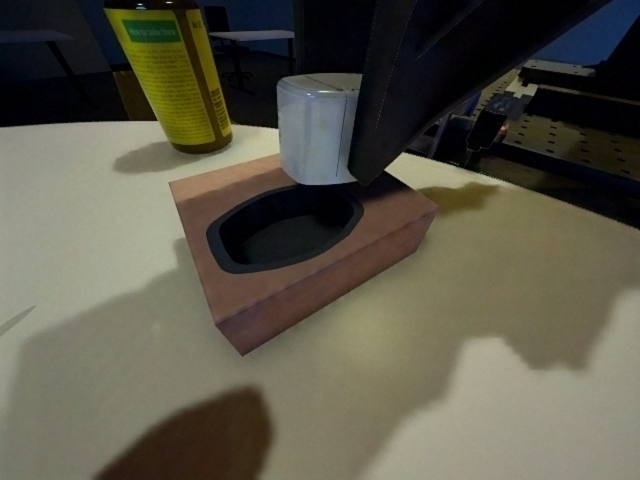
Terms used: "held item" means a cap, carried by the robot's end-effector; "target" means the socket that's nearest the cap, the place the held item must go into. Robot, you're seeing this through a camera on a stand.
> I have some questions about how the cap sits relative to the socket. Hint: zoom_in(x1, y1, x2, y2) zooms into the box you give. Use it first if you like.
zoom_in(200, 20, 490, 310)
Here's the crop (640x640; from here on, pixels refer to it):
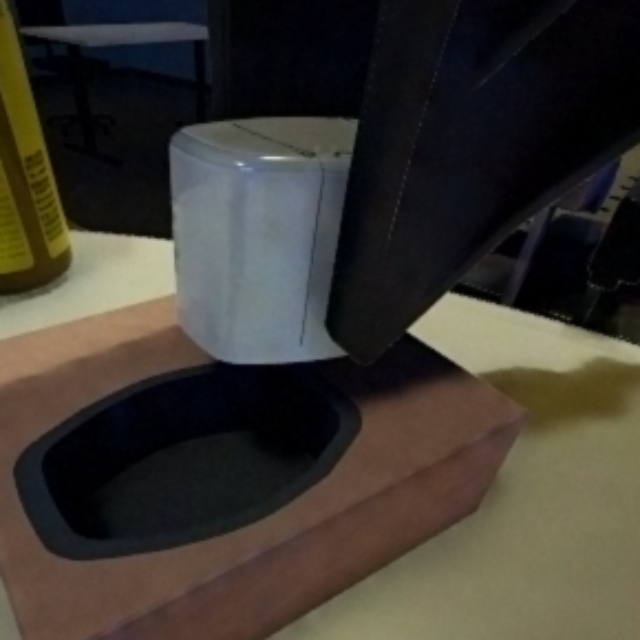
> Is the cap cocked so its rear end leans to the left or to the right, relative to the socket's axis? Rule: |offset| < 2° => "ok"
right
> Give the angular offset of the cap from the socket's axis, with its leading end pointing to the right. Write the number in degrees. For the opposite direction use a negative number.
-3
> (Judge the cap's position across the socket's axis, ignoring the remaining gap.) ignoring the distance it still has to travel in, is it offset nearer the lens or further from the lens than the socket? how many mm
further from the lens, 20.8 mm
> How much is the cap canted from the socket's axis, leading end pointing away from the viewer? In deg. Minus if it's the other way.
-3
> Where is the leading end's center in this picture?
(303, 313)
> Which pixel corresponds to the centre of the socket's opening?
(199, 438)
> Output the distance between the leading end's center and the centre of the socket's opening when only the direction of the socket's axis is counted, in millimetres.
11.7
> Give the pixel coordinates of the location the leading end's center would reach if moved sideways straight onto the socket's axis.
(192, 381)
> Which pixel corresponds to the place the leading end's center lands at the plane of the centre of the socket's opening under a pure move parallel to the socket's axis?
(299, 368)
